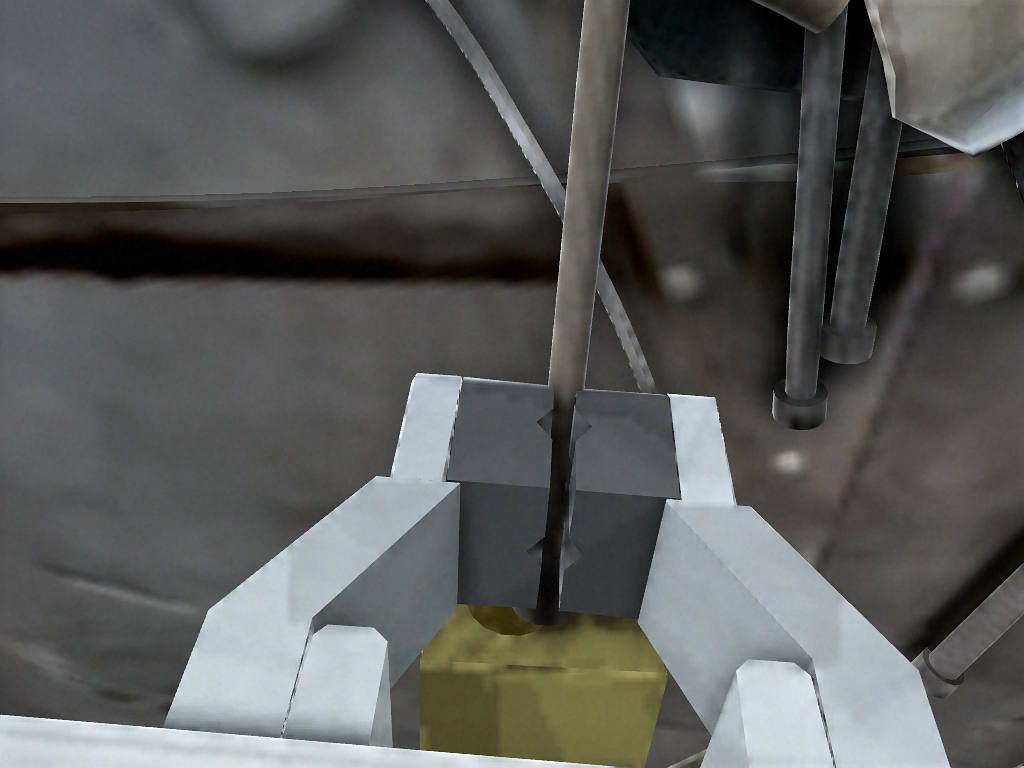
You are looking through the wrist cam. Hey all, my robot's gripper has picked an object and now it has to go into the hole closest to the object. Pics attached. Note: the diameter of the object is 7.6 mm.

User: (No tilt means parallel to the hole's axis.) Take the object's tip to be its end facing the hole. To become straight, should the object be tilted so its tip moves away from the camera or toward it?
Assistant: It should be tilted so its tip moves away from the camera.
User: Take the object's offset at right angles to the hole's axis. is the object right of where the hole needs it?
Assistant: yes
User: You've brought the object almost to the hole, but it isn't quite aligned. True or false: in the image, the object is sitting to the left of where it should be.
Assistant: False
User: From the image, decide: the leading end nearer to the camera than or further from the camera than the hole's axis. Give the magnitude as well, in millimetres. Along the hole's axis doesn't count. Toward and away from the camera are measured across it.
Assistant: Nearer, 3 mm
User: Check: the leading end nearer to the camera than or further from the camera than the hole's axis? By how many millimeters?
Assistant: Nearer, 3 mm
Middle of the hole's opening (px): x=512, y=598
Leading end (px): x=543, y=603
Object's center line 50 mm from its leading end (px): x=588, y=188
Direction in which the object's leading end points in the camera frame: [-0.07, 0.88, 0.47]
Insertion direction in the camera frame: [-0.06, 0.80, 0.59]
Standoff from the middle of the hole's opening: 4 mm
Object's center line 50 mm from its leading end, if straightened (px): x=588, y=218
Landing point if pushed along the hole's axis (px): x=540, y=622
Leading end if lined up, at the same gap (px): x=513, y=578
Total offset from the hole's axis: 5 mm
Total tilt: 8°
